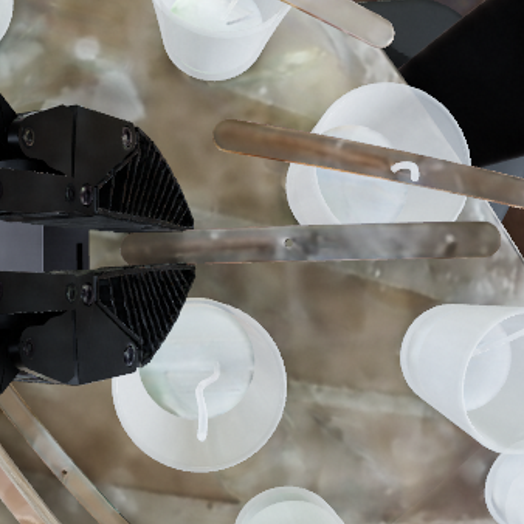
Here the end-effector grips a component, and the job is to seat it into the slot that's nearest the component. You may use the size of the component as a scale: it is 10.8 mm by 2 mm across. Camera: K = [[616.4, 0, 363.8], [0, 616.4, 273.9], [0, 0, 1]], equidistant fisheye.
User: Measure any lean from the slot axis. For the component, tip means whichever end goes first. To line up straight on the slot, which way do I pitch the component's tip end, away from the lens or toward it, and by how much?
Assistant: Away from the lens, 7°

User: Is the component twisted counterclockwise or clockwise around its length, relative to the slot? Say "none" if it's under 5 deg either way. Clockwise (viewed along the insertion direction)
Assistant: none

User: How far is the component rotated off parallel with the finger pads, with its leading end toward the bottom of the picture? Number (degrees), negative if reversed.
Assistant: 0

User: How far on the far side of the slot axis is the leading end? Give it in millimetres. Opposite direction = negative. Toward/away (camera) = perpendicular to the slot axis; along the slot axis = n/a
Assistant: 1.6

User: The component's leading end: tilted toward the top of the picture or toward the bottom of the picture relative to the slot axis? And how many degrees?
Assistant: Down, 1 deg

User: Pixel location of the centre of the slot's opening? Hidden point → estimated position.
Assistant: (79, 260)

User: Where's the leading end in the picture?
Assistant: (120, 249)

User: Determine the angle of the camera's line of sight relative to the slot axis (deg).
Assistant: 50 deg

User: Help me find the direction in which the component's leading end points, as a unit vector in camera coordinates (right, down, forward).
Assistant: [-0.99, 0.02, 0.10]

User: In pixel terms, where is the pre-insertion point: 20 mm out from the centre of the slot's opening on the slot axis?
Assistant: (126, 259)

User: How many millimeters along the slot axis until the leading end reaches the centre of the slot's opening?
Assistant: 16.5 mm

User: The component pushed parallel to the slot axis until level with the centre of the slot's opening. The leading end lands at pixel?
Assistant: (82, 250)

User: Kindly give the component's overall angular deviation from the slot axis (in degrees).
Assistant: 7 deg
